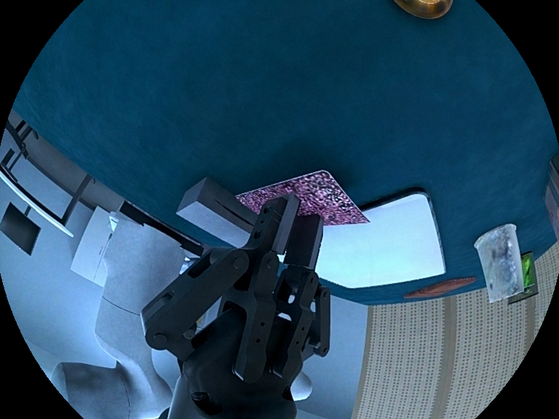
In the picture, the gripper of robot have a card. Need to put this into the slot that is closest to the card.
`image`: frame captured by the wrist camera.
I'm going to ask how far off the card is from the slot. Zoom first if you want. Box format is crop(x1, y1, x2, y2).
crop(140, 90, 370, 320)
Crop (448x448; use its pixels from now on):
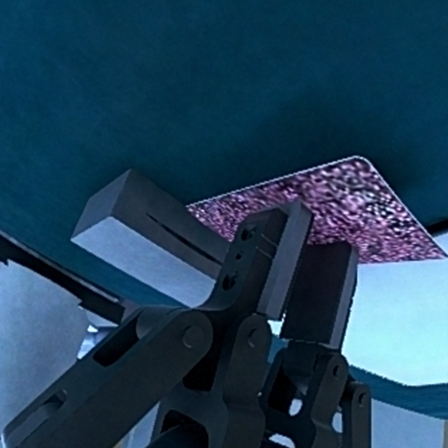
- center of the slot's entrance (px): (194, 248)
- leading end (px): (234, 241)
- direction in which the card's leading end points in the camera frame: [-0.66, 0.10, 0.74]
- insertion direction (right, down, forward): [-0.76, 0.23, 0.60]
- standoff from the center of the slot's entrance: 0.0179 m
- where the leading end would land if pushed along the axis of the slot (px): (207, 249)
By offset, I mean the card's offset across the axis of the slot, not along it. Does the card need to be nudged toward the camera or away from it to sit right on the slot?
Toward it
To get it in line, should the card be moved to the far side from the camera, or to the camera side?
To the camera side, 7.5 mm.
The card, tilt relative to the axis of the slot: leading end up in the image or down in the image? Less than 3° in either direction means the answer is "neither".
up
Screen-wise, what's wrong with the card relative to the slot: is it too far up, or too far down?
It's too far down on the screen.
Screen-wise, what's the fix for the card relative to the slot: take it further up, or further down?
Take it further up on the screen.
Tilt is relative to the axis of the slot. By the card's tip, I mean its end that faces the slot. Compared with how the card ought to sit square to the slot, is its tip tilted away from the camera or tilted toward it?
Away from the camera
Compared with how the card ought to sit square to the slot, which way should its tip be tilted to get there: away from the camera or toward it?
Toward it
